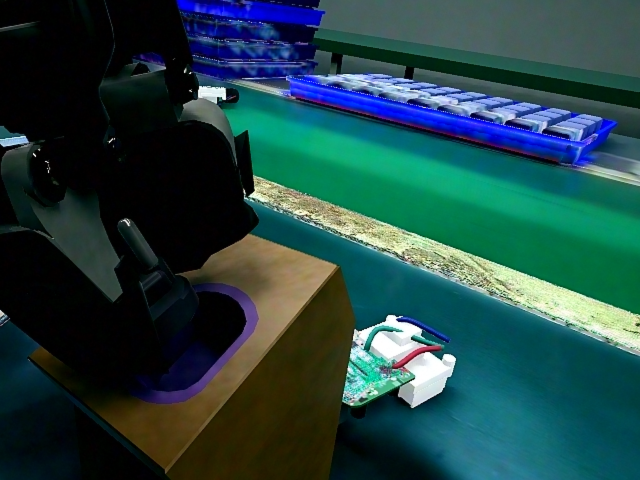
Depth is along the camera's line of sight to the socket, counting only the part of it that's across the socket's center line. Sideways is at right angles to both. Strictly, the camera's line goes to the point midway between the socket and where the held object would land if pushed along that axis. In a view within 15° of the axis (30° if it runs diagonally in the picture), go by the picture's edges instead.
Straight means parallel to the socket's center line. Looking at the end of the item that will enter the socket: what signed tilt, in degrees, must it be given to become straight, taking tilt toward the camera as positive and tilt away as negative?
-13°
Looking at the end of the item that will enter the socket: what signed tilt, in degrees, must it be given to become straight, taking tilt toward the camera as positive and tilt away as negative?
-13°
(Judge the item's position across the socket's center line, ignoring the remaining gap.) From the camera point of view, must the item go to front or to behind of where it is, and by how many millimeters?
To front, 7.1 mm
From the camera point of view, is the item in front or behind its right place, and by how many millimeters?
Behind, 7.1 mm
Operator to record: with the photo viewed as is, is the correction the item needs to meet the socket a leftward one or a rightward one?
Rightward
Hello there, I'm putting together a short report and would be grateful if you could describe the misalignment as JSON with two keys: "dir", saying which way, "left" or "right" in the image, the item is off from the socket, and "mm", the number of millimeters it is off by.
{"dir": "left", "mm": 6.2}
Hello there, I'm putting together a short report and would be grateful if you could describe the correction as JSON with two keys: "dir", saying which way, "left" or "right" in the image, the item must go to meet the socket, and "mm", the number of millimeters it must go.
{"dir": "right", "mm": 6.2}
